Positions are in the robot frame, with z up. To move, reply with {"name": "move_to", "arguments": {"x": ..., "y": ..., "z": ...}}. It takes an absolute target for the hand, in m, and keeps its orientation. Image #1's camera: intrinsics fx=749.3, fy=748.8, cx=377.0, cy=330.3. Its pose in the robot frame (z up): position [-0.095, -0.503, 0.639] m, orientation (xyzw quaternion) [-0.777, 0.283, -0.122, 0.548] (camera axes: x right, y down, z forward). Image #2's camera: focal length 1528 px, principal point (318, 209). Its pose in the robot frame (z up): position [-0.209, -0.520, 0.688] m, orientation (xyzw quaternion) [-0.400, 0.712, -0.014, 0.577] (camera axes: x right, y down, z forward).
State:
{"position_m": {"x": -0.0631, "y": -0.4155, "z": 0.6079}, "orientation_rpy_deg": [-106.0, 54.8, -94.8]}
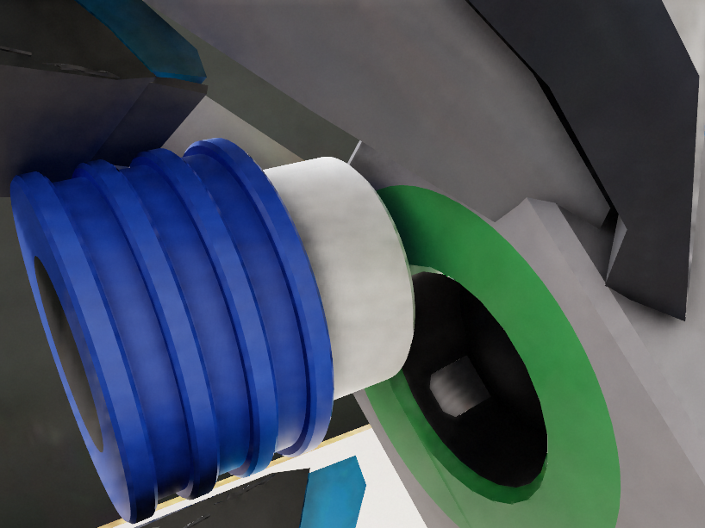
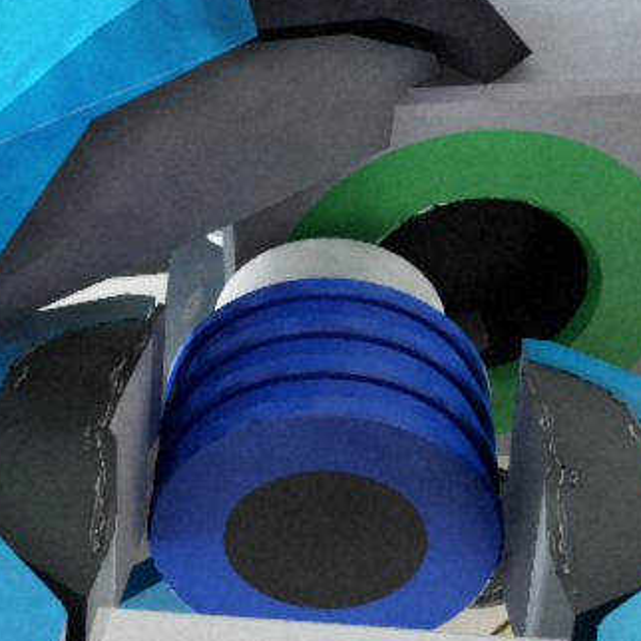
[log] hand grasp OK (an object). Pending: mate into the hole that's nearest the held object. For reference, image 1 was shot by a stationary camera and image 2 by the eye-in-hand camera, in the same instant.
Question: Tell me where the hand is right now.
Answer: {"x": -0.0631, "y": -0.4155, "z": 0.6079}
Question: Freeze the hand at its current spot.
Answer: {"name": "move_to", "arguments": {"x": -0.0631, "y": -0.4155, "z": 0.6079}}
